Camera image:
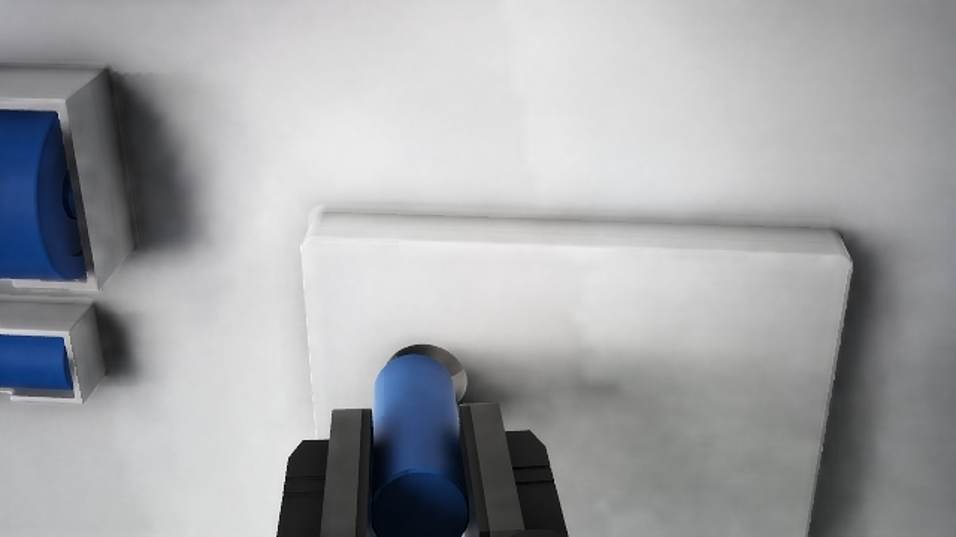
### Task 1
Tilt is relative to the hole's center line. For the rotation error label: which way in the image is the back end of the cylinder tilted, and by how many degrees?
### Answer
Right, 7°
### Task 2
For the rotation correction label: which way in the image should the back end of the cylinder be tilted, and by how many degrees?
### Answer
Left, 7°
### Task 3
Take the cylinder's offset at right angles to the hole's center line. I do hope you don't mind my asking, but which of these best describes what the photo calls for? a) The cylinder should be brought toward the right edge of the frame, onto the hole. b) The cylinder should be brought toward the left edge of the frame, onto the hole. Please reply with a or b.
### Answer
a
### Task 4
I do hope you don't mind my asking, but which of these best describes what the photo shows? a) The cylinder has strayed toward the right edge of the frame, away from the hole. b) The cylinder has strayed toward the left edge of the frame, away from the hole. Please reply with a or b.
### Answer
b
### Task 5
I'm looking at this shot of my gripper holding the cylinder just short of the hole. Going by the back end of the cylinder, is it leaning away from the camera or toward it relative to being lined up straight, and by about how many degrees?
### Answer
Toward the camera, 11°
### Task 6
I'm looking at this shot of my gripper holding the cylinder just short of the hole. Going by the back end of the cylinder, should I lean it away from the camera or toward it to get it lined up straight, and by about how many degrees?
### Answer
Away from the camera, 11°
